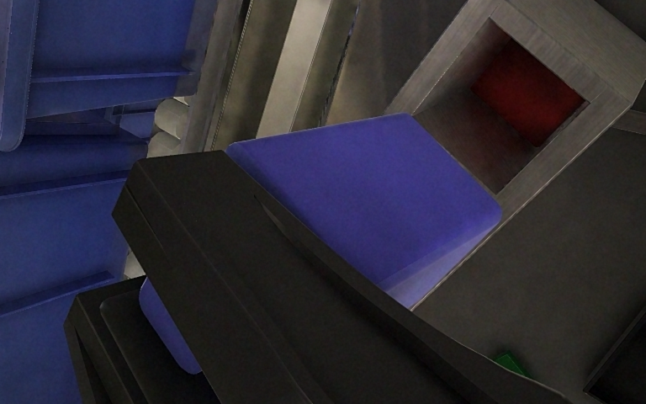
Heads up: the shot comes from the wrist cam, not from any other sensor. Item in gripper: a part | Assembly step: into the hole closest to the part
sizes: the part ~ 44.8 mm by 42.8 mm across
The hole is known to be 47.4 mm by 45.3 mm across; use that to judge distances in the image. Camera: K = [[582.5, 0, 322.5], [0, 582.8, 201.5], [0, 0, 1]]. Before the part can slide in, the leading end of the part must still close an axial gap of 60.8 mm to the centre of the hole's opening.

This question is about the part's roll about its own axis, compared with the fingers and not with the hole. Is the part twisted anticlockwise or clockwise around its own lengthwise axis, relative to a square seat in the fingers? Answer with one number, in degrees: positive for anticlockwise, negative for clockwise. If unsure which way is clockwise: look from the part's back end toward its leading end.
1

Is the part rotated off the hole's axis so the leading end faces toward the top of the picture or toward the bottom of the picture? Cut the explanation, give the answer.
Down

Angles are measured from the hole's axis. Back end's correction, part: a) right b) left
a

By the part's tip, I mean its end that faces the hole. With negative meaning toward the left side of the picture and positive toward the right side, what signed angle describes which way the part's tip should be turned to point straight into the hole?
-7°

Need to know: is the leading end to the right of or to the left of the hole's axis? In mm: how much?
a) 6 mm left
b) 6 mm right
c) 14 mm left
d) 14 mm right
a

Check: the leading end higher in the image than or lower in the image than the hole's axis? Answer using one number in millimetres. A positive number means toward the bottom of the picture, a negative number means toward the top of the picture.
20

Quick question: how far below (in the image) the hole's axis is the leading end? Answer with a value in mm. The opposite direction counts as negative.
20

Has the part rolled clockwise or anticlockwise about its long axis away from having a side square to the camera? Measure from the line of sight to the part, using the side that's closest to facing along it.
Anticlockwise

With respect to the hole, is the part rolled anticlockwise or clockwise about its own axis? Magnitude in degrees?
Anticlockwise, 1°

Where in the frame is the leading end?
(408, 210)

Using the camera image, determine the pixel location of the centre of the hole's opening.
(492, 110)

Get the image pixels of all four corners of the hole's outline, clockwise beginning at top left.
(488, 17), (589, 103), (495, 195), (410, 116)

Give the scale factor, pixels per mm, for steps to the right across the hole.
2.7

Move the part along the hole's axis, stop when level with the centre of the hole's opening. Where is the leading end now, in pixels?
(471, 159)

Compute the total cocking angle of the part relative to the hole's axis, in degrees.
8°
